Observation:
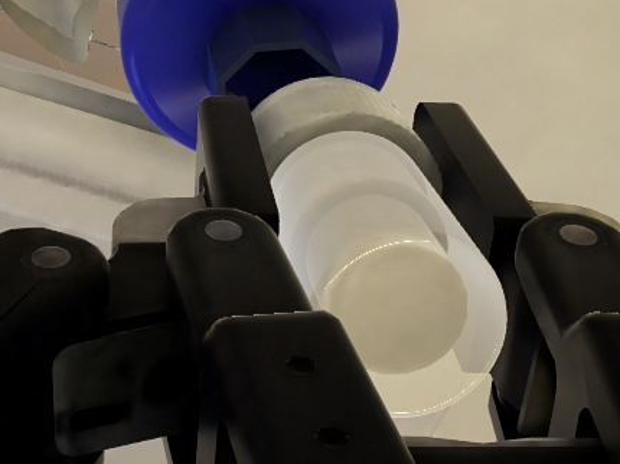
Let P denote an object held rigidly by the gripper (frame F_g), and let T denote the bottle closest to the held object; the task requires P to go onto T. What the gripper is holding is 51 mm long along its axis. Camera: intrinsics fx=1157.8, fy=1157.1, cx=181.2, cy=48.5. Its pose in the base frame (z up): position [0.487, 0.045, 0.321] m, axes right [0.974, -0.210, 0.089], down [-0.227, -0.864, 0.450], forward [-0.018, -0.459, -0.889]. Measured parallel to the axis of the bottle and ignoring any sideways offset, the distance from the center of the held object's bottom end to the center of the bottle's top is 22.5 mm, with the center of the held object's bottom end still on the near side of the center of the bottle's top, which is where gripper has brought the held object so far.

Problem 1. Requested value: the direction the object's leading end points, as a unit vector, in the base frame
[-0.02, -0.23, -0.97]

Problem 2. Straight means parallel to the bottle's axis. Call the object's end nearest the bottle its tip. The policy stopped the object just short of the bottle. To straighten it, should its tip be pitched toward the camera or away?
Its tip should be pitched toward the camera.

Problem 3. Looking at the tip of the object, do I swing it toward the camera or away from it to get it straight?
Toward

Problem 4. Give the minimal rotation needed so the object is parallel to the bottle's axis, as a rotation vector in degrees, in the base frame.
[13, -1, 0]

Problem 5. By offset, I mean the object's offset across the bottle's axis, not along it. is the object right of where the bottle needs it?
yes

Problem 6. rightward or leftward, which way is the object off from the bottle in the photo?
rightward

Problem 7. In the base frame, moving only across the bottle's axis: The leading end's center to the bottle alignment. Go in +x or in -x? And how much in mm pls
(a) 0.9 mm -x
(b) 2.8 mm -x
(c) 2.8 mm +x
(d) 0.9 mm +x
b

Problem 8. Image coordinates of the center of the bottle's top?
(279, 98)

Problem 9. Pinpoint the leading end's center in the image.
(323, 167)

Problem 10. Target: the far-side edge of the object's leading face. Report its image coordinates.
(352, 248)

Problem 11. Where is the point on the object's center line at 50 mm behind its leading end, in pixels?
(405, 325)

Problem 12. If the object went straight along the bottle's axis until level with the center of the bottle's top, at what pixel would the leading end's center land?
(296, 93)

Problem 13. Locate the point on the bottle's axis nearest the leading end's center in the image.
(304, 172)

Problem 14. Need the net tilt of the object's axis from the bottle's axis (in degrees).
13°
